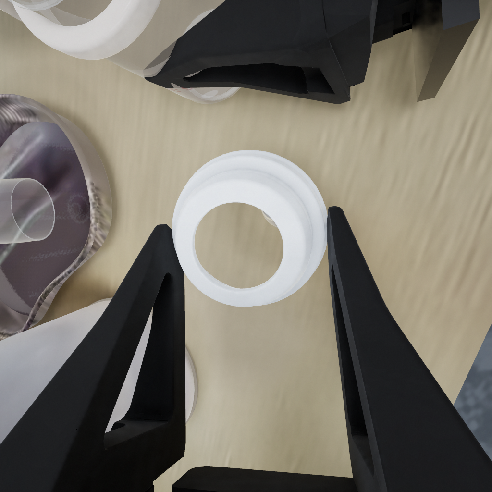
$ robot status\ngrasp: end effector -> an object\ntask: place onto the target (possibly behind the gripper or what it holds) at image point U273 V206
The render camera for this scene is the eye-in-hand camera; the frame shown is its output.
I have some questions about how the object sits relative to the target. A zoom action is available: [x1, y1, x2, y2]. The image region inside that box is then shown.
[130, 110, 360, 340]
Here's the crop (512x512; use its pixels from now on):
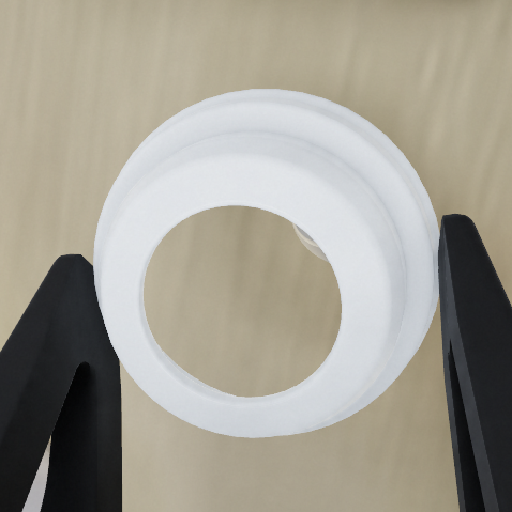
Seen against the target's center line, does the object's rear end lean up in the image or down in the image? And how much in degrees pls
Down, 8 deg
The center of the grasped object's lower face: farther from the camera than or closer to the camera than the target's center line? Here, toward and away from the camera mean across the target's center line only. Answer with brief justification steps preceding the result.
Leading end at [267, 264], target at [319, 213]
Gap along the axis ≈ 11.3 mm
Pushed straight on, it lands at [290, 255]
Its miss has a component of 40.5 px farther from the camera
Scale that way ≈ 5.75 px/mm
Offset = 40.5 / 5.75 = 7.0 mm
Final answer: Farther
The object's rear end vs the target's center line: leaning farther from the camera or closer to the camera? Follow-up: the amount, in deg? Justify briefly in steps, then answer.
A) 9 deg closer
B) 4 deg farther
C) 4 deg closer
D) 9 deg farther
Leading end at [267, 264]
20 mm back along its center line: [243, 300]
If it were straight, that would be at [214, 285]
The difference has a component of 21.5 px closer to the camera
At about 7.17 px/mm, that's 21.5 / 7.17 = 3.0 mm
Its rear end leans asin(3.0 / 20) = 9° that way, so its leading end points farther from the camera
Final answer: A
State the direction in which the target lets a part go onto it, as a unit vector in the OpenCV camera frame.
[0.35, -0.19, 0.92]
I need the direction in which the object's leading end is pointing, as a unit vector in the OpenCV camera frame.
[0.16, -0.28, 0.95]
